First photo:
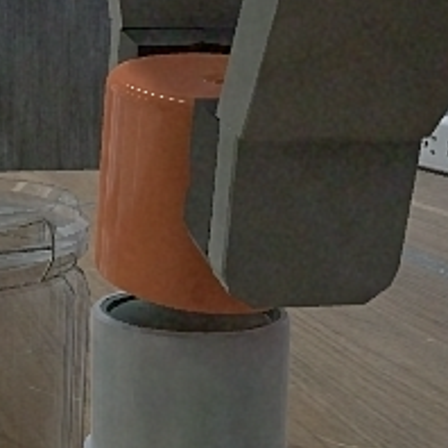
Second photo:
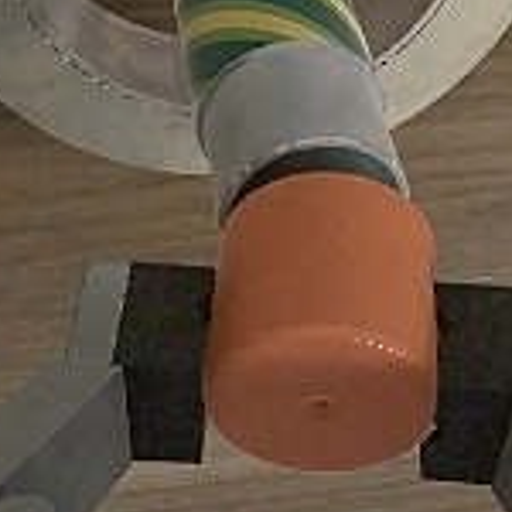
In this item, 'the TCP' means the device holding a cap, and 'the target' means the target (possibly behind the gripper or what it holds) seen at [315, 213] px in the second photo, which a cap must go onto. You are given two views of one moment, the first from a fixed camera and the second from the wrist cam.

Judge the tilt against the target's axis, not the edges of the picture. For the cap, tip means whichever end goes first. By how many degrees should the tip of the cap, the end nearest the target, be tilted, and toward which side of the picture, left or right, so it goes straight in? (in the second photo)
12° to the left
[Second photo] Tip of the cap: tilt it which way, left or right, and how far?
12° to the left
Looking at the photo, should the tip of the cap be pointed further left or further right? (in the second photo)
It should be pointed further left.
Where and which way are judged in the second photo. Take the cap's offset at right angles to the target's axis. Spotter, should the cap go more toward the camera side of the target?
Yes
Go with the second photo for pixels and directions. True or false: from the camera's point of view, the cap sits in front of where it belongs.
False
